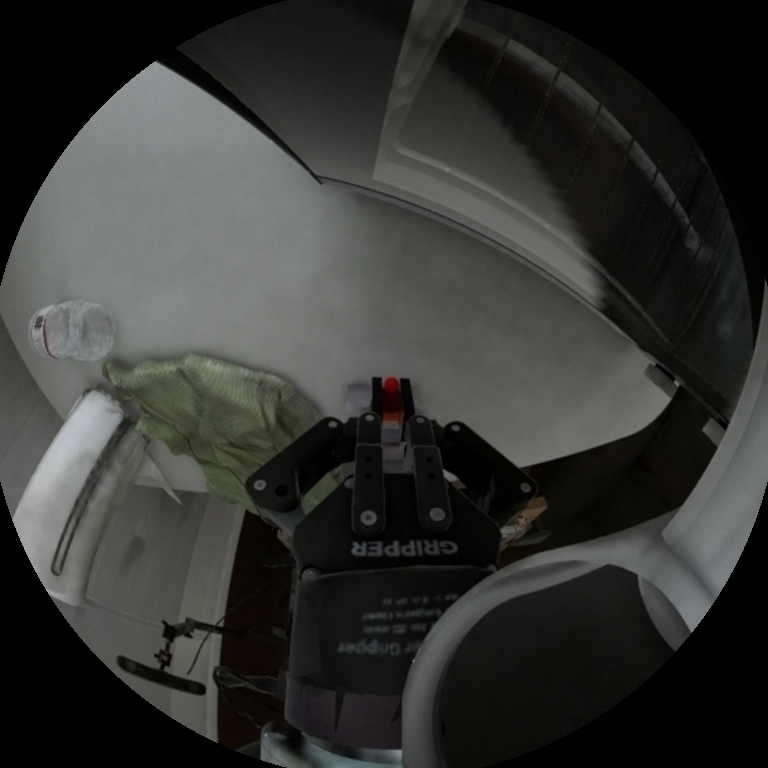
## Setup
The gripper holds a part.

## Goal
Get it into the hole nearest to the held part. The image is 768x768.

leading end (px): (388, 415)
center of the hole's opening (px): (390, 437)
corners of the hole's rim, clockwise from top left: (376, 428), (402, 428), (404, 446), (376, 446)
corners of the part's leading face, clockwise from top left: (375, 407), (400, 408), (402, 423), (375, 422)
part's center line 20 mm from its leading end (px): (390, 391)
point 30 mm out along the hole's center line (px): (393, 409)
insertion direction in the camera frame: [-0.06, 0.77, 0.64]
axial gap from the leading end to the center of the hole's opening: 23.7 mm
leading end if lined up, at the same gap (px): (392, 415)
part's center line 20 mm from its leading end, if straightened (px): (390, 393)
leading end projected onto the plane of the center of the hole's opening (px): (386, 436)
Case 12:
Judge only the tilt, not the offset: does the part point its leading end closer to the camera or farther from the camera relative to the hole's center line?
closer
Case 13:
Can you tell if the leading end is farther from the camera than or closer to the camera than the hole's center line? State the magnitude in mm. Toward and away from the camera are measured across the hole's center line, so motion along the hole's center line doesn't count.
0.2 mm farther
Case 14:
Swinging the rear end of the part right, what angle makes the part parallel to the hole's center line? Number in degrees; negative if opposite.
0
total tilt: 4°
